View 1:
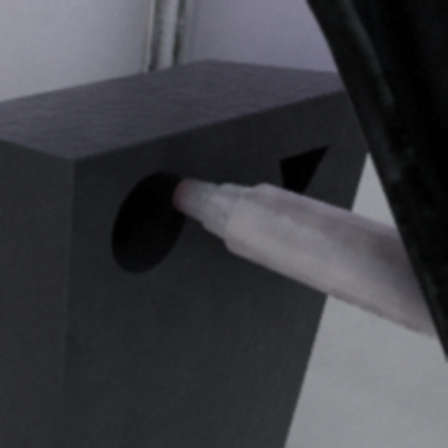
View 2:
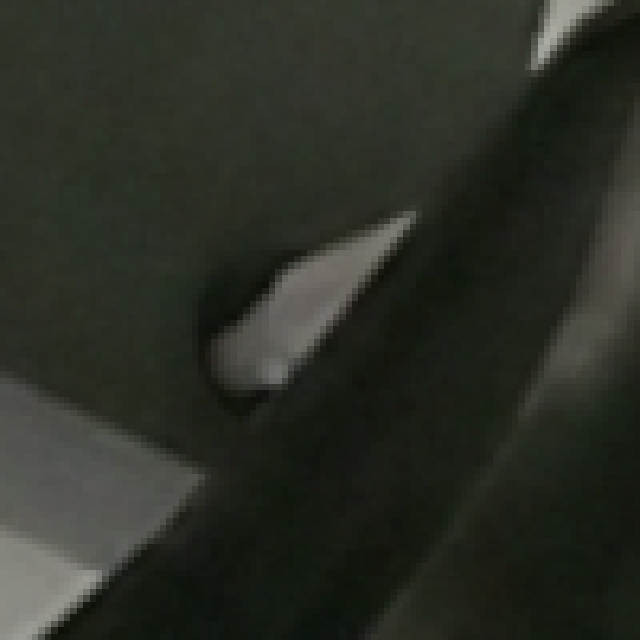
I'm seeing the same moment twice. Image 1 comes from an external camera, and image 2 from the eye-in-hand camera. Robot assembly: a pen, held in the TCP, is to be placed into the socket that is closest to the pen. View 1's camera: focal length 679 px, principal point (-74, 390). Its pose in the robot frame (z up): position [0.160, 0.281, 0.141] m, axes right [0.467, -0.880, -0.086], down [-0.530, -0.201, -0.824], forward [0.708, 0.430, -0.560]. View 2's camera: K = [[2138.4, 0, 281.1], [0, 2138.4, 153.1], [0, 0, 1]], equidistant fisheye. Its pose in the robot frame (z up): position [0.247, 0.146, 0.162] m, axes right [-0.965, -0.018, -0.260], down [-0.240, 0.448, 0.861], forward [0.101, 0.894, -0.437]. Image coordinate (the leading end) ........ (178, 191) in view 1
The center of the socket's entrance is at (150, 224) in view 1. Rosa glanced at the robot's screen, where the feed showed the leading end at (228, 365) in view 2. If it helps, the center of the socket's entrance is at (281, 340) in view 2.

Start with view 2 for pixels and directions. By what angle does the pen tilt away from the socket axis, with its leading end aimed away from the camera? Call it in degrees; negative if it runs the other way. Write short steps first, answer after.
If it were straight, the pen would be seen about 32° from end-on
It's seen about 35° from end-on
Its back end leans 35 - 32 = 3° away from the camera, so its leading end points toward the camera
Answer: -3
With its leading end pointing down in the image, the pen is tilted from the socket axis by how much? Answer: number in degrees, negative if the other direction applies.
1
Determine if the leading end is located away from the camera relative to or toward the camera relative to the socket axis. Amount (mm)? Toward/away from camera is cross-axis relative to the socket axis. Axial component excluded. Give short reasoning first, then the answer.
View 2: leading end at (228, 365), socket at (281, 340)
View 1: leading end at (178, 191), socket at (150, 224)
Let g be the gap along the axis, d the offset away from view 2's camera, and s the offset downward in view 2
s ≈ 0.4 mm
In view 2 it looks -4.4 mm out along the axis: 0.55 g + 0.84 d = -4.4
In view 1 it looks 1.9 mm out along the axis: 0.78 g - 0.23 d - 0.58 s = 1.9
Solving: g = 1.0 mm, d = -5.9 mm
Answer: toward, 5.9 mm
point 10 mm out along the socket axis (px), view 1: (204, 243)
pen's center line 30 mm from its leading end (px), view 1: (373, 266)
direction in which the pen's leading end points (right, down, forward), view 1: [-0.49, -0.50, 0.71]
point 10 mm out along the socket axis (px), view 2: (350, 315)
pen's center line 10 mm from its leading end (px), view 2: (302, 335)
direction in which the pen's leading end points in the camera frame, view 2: [-0.55, 0.29, 0.78]
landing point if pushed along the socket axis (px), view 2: (221, 367)
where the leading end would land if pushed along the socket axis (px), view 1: (173, 190)
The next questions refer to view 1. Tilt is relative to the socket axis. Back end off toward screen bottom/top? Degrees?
Toward screen bottom, 4°
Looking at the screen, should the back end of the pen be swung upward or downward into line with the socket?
upward
